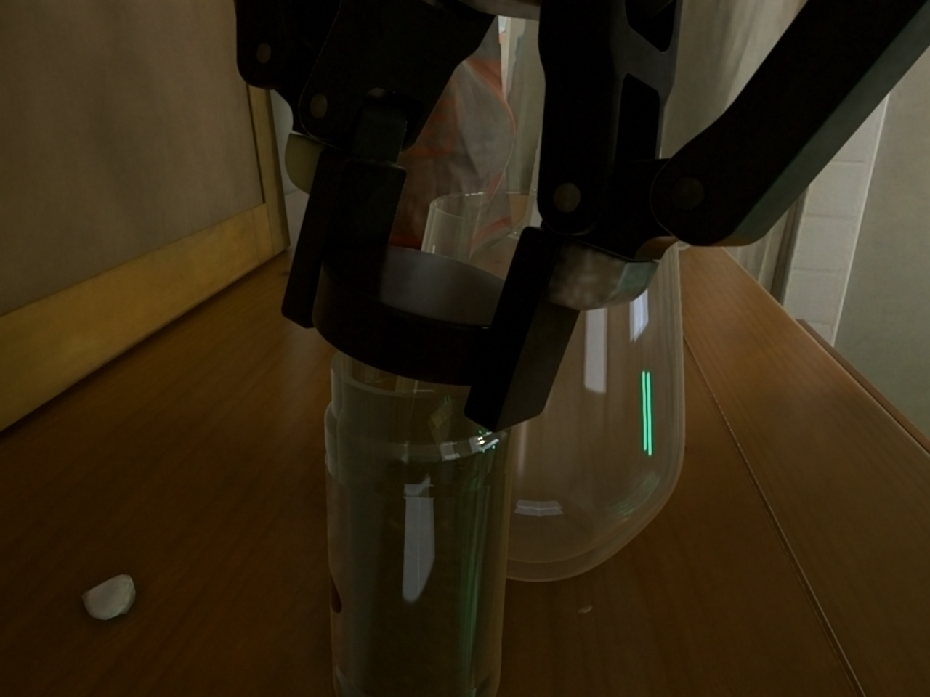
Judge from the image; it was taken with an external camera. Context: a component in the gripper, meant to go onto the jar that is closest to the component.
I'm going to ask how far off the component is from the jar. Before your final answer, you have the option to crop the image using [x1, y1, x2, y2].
[280, 210, 590, 520]
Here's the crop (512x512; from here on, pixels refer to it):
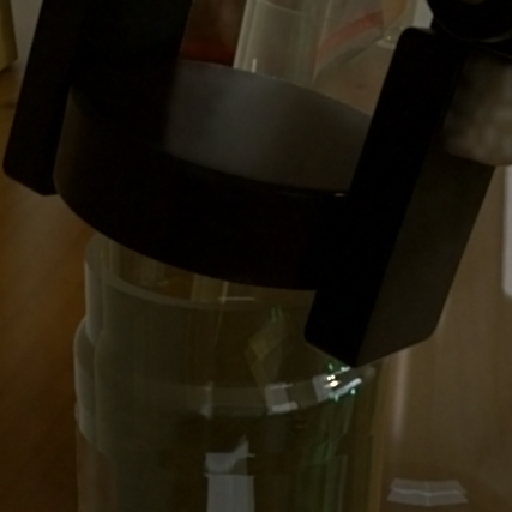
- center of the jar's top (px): (235, 250)
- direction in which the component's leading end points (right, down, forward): [-0.25, 0.90, 0.37]

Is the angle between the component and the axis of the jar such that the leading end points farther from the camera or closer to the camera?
farther
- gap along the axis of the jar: 7 mm

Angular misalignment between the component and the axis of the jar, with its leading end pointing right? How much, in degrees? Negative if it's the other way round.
-12
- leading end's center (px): (229, 207)
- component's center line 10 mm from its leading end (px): (247, 133)

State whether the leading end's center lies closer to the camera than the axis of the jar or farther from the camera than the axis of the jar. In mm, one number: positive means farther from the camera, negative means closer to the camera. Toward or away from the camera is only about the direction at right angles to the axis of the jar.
-2

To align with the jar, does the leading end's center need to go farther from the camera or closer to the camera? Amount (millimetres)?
2 mm farther
